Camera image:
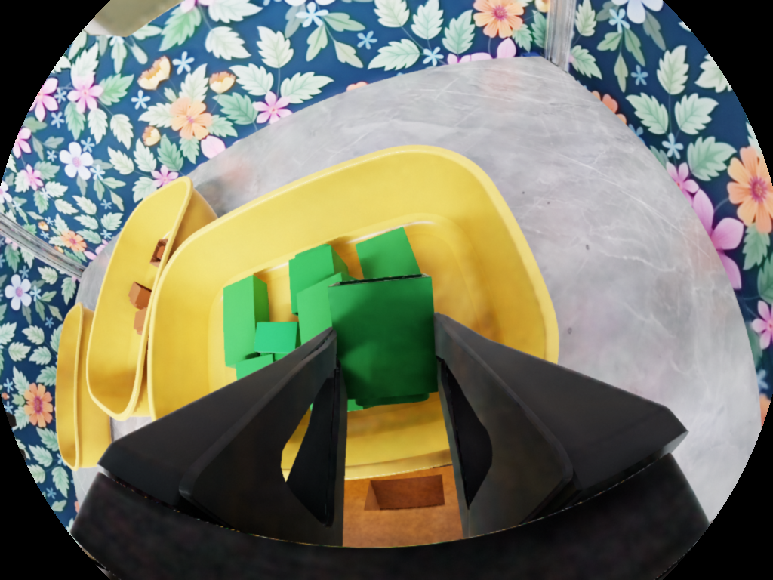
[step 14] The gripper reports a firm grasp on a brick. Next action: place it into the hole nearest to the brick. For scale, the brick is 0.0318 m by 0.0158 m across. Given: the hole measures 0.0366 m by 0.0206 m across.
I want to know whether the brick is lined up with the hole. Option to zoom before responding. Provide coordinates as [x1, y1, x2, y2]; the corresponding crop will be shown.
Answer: [230, 200, 560, 530]
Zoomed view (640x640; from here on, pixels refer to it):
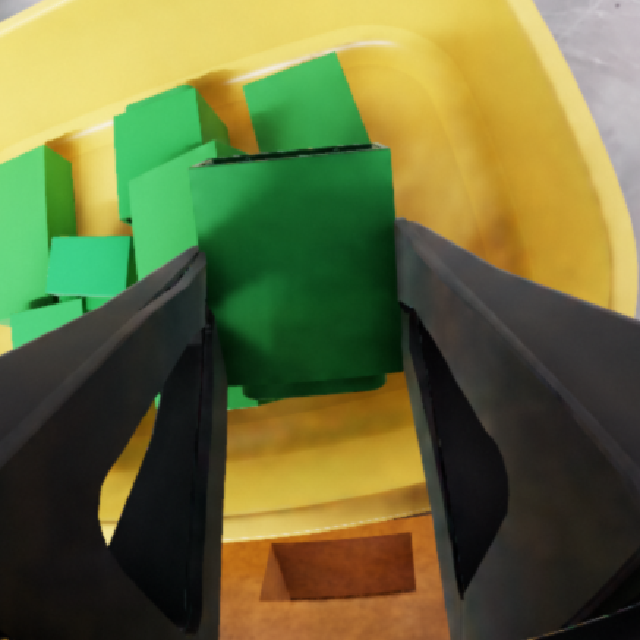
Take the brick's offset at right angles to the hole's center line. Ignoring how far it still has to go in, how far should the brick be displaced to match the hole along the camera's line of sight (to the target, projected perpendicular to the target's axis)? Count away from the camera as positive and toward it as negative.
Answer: +3 mm
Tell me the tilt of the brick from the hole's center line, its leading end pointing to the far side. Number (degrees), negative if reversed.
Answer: 0
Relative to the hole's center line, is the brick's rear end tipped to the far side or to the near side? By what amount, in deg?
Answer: 0 deg
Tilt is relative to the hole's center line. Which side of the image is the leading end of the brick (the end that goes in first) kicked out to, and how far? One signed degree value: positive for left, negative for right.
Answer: 5°
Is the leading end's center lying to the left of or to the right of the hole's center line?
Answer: right
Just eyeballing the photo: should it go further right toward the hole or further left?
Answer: It should go further left.
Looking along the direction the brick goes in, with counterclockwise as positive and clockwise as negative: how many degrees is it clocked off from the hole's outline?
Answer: 5°
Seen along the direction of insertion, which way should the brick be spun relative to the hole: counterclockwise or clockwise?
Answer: It should be spun clockwise.
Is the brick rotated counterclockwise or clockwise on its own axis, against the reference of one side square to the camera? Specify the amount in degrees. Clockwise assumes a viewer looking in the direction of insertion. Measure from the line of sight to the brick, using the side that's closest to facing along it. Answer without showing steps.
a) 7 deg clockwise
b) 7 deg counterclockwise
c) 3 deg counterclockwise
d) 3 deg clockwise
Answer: d
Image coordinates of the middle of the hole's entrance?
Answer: (338, 568)
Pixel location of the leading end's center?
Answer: (314, 383)
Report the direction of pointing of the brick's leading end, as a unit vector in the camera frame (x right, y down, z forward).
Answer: [0.10, 0.99, 0.12]
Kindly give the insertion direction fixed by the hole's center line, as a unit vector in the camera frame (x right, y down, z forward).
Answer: [0.19, 0.97, 0.13]
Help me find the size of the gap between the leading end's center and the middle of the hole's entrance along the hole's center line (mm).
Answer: 57 mm
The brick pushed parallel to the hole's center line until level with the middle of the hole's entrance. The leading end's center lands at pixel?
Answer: (356, 573)
